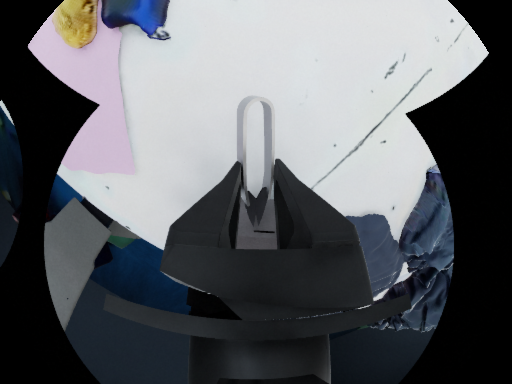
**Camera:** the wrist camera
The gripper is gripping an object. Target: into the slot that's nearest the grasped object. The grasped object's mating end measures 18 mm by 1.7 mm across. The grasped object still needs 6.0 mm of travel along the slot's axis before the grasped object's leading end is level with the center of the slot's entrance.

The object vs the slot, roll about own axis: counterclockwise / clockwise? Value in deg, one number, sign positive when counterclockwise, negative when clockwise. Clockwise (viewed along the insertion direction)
27

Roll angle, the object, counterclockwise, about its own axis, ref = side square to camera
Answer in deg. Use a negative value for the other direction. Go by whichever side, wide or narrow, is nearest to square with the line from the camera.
21

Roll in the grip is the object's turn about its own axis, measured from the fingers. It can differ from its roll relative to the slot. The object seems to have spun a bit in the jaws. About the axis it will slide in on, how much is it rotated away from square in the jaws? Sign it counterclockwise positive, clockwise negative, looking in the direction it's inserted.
21°

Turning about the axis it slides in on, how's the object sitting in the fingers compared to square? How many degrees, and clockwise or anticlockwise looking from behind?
21 degrees anticlockwise

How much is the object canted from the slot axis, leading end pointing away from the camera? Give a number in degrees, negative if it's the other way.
3

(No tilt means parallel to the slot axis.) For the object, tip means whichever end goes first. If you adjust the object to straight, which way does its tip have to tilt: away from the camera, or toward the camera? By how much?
Toward the camera, 3 degrees
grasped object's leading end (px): (255, 226)
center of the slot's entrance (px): (264, 231)
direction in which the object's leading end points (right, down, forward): [0.00, 0.80, 0.59]
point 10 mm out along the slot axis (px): (264, 223)
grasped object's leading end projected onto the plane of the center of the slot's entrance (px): (255, 231)
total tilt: 3 degrees
